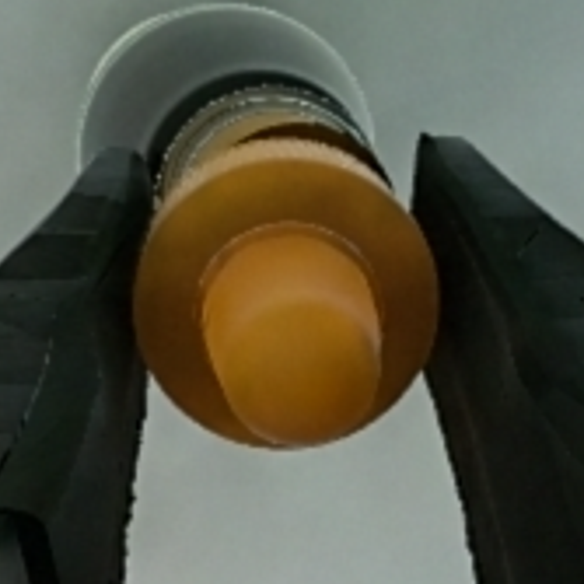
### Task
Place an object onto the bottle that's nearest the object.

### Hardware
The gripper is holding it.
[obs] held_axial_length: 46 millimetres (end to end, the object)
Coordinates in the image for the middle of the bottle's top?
(295, 226)
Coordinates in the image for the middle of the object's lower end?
(280, 274)
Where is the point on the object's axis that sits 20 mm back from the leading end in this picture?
(289, 313)
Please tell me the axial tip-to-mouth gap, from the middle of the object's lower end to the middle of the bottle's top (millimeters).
6.0 mm
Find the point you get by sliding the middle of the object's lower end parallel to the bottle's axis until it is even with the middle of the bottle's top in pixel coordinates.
(271, 262)
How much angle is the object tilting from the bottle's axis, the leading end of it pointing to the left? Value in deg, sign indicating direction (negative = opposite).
-7.3
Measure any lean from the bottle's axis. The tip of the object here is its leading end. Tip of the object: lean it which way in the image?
Left
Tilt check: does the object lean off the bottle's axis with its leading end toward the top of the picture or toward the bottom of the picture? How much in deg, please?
down, 3.5 deg
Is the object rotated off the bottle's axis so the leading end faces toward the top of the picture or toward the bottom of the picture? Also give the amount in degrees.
down, 3.5 deg
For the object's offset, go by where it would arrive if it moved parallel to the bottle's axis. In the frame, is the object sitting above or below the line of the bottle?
Below
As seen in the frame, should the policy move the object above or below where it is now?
Above
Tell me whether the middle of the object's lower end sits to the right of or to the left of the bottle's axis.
left
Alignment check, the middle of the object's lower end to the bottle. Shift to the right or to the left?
right
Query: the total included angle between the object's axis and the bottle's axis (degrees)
8.1 deg
